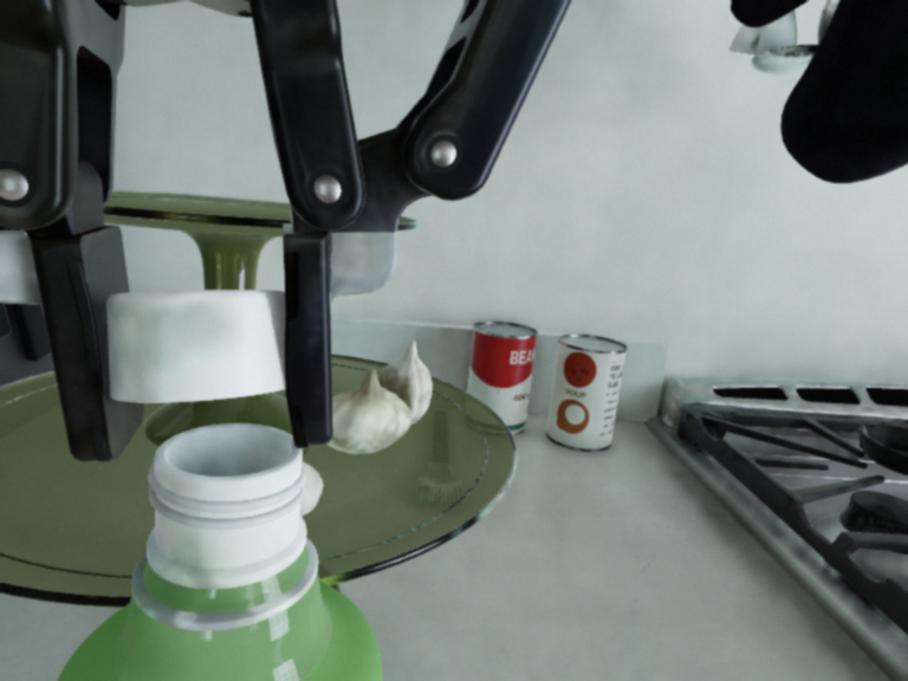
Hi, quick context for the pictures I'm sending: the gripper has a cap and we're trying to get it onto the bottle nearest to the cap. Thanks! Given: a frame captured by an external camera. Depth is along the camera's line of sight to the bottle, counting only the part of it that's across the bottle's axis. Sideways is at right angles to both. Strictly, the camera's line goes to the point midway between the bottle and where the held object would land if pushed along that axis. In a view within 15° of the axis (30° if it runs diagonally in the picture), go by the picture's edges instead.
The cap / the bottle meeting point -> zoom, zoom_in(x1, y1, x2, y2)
zoom_in(20, 220, 370, 570)
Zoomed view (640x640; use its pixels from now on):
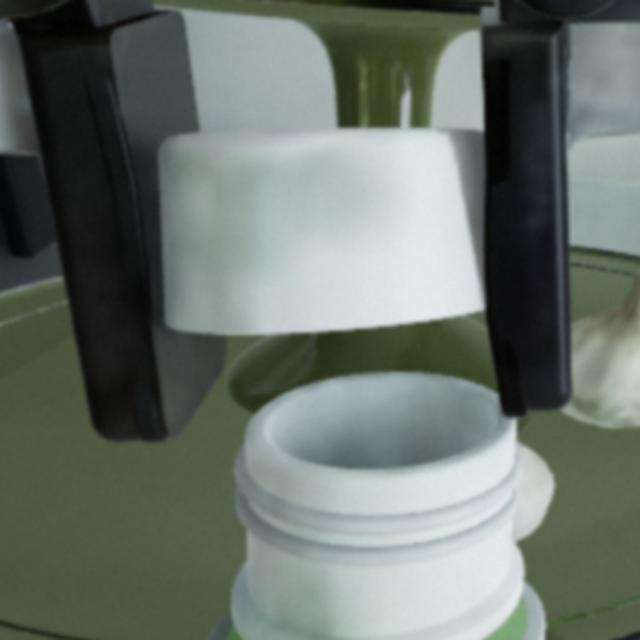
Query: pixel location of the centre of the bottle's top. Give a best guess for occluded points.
x=386, y=417
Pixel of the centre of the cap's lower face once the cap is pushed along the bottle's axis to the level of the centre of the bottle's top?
x=344, y=426
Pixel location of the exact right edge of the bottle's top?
x=516, y=409
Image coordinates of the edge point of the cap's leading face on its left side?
x=167, y=322
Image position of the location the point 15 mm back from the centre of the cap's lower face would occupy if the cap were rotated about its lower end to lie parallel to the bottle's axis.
x=343, y=157
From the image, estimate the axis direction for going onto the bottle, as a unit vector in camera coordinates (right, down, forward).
[-0.09, 0.97, 0.24]
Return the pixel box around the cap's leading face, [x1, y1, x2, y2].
[165, 290, 503, 334]
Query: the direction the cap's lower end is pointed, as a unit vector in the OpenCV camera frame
[0.03, 1.00, 0.06]
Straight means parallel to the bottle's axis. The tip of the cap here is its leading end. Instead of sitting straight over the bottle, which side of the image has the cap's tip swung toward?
Right
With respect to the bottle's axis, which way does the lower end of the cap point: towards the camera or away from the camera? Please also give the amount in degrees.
Towards, 12 degrees
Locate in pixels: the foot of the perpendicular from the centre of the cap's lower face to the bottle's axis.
x=386, y=303
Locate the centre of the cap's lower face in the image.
x=343, y=309
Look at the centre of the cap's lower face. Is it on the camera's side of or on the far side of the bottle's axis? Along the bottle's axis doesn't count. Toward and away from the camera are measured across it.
Camera's side
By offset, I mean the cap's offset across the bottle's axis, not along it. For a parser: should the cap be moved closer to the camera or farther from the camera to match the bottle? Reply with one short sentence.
It should be moved farther from the camera.
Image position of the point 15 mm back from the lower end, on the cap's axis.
x=335, y=154
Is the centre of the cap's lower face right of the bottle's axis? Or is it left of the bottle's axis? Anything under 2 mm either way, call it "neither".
Left
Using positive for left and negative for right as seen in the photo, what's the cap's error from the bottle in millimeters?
+4 mm
